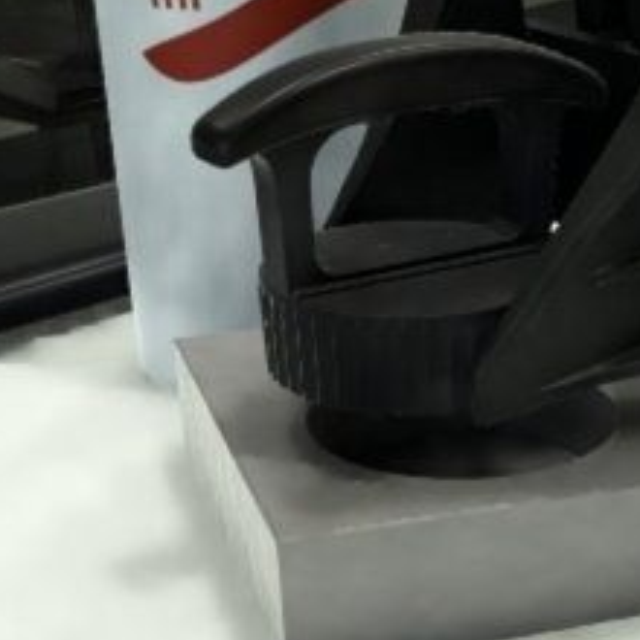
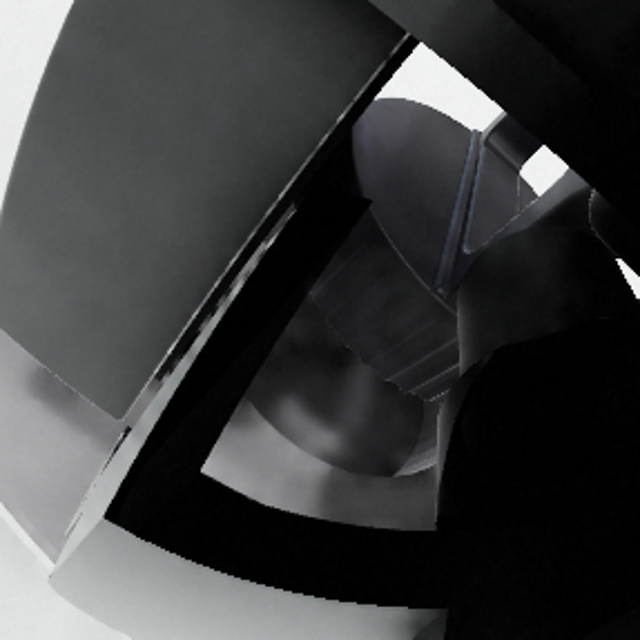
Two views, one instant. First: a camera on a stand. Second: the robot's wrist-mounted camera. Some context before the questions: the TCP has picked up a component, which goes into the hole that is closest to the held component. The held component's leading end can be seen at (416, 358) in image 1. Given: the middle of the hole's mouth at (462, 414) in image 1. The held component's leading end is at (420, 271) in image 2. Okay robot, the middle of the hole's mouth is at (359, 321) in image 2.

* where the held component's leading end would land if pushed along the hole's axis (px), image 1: (418, 418)
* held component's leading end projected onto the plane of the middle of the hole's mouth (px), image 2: (382, 302)
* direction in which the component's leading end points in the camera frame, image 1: [0.00, 0.86, 0.52]
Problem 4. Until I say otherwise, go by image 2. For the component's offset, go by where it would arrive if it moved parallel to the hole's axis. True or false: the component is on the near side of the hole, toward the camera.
False
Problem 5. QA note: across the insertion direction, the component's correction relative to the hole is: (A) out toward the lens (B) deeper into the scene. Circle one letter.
A
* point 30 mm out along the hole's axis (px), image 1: (460, 289)
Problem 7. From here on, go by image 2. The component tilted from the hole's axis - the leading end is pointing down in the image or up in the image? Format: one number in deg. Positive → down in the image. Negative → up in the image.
0.6
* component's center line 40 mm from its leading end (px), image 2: (548, 158)
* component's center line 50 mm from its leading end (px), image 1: (409, 134)
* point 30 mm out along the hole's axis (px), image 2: (446, 251)
